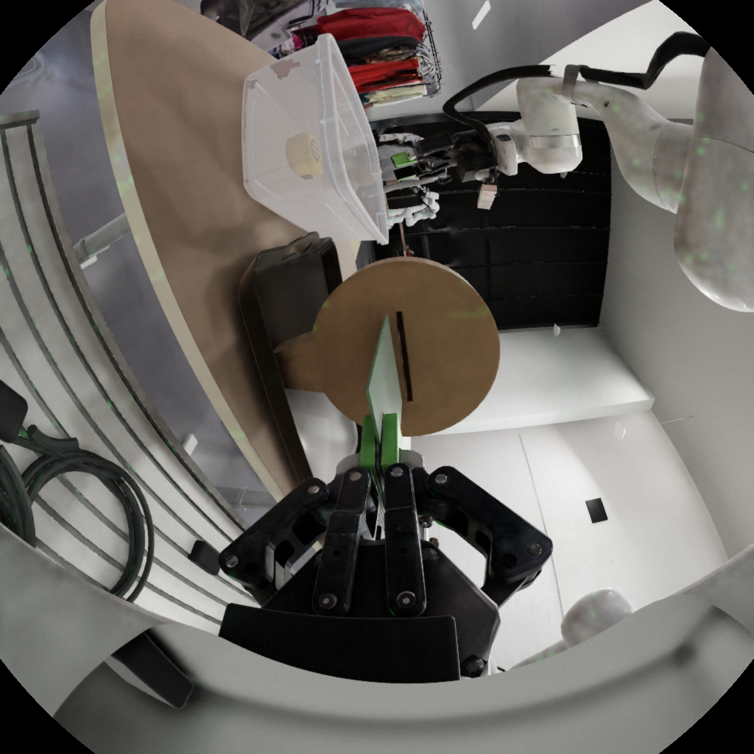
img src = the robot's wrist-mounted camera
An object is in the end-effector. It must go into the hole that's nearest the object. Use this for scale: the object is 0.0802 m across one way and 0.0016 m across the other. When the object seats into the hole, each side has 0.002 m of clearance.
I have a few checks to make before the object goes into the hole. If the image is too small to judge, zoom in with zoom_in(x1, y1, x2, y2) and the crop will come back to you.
zoom_in(310, 250, 500, 440)
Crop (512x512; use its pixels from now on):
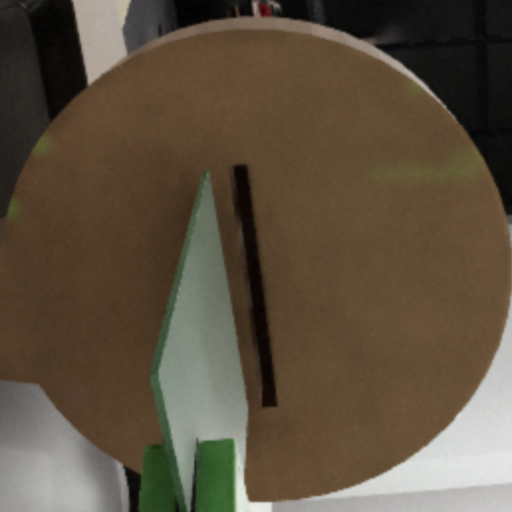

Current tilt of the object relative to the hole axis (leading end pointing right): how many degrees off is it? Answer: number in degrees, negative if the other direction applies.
-1

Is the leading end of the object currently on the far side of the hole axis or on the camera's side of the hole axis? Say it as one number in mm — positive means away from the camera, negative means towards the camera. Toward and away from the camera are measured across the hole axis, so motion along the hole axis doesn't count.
-2.8

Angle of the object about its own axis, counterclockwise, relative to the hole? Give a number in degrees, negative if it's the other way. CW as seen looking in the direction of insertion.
1

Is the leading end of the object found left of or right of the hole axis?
left

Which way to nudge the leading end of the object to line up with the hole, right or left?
right

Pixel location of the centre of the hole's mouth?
(254, 293)

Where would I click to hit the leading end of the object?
(227, 295)

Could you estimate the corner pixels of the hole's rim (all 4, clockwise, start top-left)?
(228, 165), (246, 163), (277, 406), (261, 407)

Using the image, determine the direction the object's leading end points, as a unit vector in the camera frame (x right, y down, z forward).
[0.10, -0.45, 0.89]

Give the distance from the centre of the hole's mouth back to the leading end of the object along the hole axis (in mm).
11.0

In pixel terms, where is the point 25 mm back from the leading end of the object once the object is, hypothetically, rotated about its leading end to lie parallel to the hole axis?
(221, 332)

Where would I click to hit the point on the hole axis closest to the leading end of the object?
(253, 307)

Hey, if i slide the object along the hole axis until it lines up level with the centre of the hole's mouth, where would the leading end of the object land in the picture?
(229, 281)
